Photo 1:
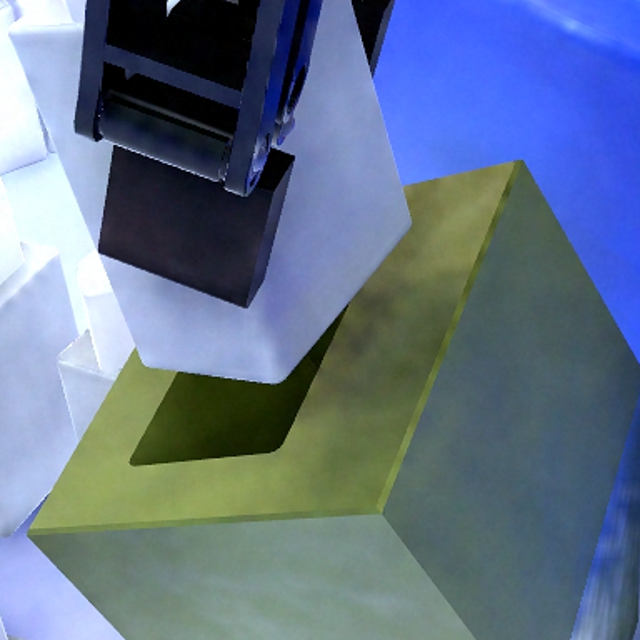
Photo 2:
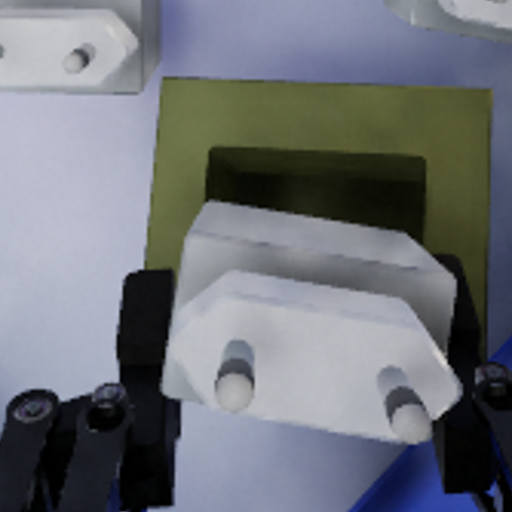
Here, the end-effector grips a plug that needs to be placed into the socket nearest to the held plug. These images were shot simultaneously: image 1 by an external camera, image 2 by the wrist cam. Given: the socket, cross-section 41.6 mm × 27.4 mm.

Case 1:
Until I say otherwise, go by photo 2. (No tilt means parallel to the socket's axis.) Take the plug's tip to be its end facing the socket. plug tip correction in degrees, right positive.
7.9
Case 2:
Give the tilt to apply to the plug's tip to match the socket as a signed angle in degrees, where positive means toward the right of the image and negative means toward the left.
+7.9°
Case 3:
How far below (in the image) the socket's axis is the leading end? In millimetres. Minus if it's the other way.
11
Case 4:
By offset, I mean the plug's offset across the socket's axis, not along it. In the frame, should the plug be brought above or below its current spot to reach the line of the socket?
Above
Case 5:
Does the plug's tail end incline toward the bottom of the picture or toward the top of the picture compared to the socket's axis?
Down
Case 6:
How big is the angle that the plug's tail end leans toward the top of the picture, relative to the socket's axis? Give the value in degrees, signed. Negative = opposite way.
-12.4
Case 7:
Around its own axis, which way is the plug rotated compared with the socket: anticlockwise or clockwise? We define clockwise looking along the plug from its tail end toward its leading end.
Clockwise
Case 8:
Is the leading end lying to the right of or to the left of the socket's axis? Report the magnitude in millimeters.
Left, 2 mm
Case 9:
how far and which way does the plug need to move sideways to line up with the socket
2 mm right
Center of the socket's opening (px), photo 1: (256, 348)
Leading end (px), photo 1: (282, 295)
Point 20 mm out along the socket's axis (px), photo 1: (179, 247)
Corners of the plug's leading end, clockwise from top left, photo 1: (282, 217), (417, 225), (281, 388), (139, 369)
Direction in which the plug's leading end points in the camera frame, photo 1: [0.28, 0.81, 0.51]
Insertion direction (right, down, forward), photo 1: [0.52, 0.70, 0.49]
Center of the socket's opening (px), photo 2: (311, 222)
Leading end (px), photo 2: (297, 279)
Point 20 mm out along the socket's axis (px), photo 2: (299, 209)
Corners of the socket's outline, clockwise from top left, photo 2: (208, 145), (427, 155), (421, 305), (196, 288)
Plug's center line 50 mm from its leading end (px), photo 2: (308, 338)
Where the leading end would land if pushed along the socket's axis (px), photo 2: (302, 282)
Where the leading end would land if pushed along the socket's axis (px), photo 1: (316, 343)
